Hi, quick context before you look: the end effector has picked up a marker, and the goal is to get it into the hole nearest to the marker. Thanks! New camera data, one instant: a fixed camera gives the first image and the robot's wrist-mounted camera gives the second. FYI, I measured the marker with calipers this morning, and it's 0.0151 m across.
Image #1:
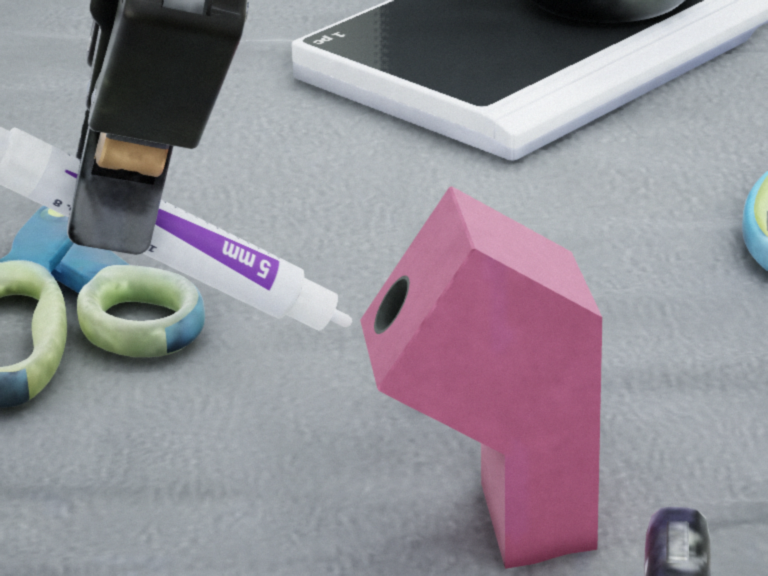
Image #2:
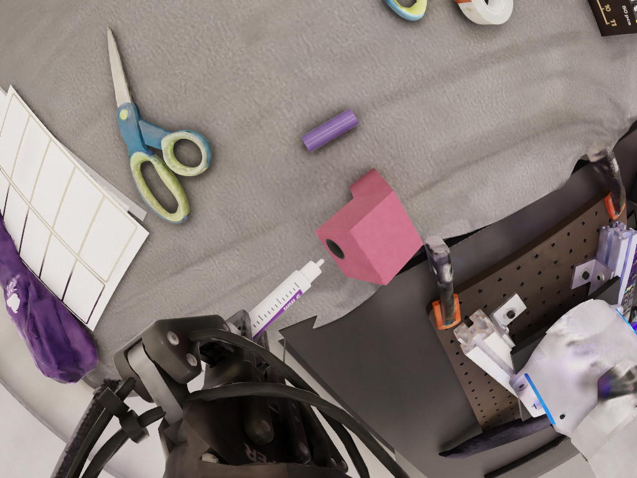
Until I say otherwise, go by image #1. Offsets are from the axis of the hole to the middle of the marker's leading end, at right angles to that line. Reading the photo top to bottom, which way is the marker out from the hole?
Toward the bottom
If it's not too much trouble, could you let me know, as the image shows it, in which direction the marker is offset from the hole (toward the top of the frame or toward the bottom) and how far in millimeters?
Toward the bottom of the frame, 10 mm
